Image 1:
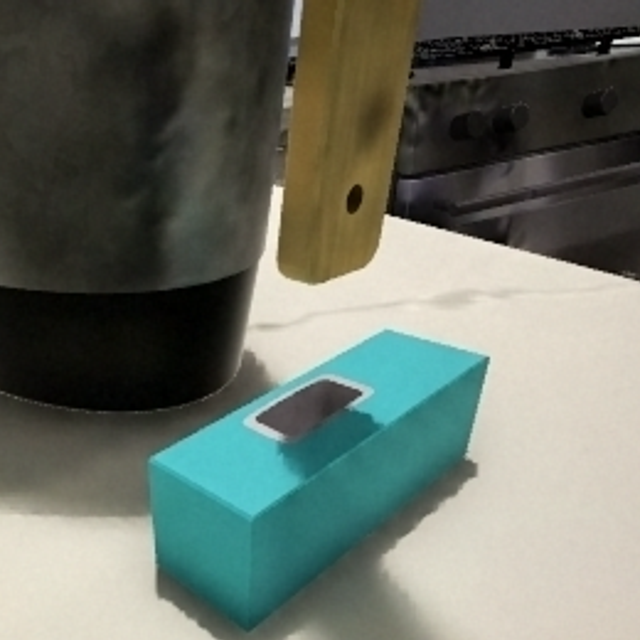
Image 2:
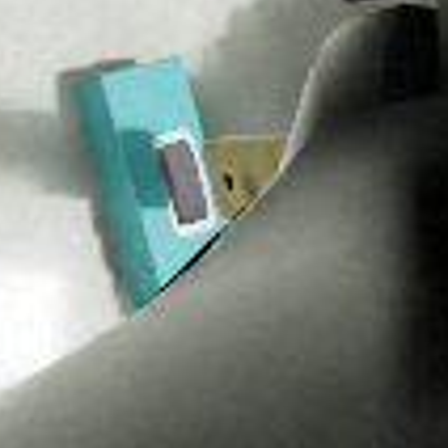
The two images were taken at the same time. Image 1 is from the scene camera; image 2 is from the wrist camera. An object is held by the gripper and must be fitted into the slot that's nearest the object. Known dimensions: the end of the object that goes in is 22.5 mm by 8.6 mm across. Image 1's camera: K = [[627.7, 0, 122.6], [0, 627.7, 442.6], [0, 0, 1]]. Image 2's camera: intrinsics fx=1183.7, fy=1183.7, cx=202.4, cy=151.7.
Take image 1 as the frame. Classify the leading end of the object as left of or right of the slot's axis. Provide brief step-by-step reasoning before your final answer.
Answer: Leading end at (324, 274), slot at (308, 405)
Gap along the axis ≈ 29.2 mm
Pushed straight in, it lands at (312, 408)
Its miss has a component of 4.2 px right
Scale that way ≈ 4.83 px/mm
Offset = 4.2 / 4.83 = 0.9 mm
Answer: Right
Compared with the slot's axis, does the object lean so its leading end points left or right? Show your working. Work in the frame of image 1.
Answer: Leading end at (324, 274)
30 mm back along its center line: (348, 94)
If it were straight, that would be at (339, 94)
The difference has a component of 8.5 px right
At about 6.43 px/mm, that's 8.5 / 6.43 = 1.3 mm
Its back end leans asin(1.3 / 30) = 2° that way, so its leading end points left
Answer: Left
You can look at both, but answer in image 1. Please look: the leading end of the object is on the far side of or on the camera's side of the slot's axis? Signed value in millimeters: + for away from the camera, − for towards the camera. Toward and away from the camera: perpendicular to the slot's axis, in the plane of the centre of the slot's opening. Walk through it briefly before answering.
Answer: Image 1: leading end at (324, 274), slot at (308, 405)
Image 2: leading end at (220, 177), slot at (184, 182)
Let g be the gap along the axis, d the offset away from image 1's camera, and s the offset to the right in image 1
s ≈ 0.9 mm
In image 1 it looks 24.9 mm out along the axis: 0.87 g + 0.49 d = 24.9
In image 2 it looks -0.3 mm across the axis (down is positive): 0.71 d + 0.7 s = -0.3
Solving: g = 29.4 mm, d = -1.3 mm
Answer: -1.3
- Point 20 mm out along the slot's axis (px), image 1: (315, 318)
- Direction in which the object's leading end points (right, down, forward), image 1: [0.04, 0.85, 0.52]
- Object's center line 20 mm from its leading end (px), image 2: (252, 177)
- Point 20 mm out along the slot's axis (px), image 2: (211, 179)
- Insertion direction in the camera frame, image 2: [-0.40, 0.07, 0.91]
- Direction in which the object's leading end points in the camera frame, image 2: [-0.40, 0.01, 0.92]
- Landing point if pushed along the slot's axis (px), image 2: (179, 181)
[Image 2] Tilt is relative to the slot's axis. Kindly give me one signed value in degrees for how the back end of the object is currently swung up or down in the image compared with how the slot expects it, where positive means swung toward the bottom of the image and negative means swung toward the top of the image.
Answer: +3°
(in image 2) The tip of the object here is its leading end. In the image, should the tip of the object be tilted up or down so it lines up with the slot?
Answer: down
